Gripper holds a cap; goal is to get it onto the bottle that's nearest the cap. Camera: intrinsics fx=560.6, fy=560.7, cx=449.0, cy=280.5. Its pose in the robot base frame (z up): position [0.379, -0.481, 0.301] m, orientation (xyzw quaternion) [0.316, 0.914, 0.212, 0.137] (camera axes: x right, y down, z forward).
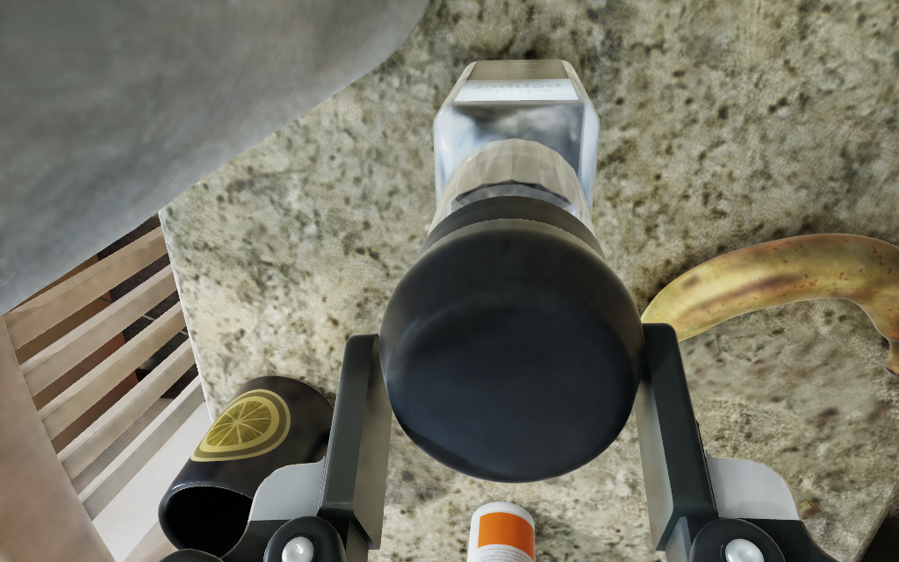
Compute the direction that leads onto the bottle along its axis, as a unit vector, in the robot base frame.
[0.00, 0.00, -1.00]
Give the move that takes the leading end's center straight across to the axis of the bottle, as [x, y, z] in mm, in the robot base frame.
[-1.6, -2.5, 0.0]
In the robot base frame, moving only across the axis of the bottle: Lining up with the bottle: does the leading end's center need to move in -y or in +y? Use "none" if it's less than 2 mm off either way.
-y
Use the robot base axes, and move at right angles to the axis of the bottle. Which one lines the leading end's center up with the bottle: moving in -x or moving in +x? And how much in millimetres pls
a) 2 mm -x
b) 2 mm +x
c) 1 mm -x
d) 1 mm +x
a
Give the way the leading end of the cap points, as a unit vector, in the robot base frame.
[0.02, 0.00, -1.00]
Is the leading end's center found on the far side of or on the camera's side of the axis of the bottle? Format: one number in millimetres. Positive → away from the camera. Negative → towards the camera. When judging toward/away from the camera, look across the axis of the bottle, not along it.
3
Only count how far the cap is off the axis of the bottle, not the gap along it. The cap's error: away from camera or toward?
Away from the camera.
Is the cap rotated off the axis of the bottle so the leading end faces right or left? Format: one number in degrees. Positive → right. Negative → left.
-1
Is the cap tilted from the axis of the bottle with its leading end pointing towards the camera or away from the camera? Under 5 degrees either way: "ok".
ok
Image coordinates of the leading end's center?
(509, 288)
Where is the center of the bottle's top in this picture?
(509, 265)
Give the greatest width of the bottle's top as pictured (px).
170 px
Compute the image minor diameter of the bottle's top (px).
150 px
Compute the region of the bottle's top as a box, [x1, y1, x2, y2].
[425, 184, 595, 336]
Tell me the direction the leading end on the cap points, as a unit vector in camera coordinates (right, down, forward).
[0.10, -0.46, 0.88]
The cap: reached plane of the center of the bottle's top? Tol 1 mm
no
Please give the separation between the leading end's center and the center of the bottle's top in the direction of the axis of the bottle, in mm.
7 mm
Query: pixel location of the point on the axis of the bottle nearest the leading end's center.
(508, 277)
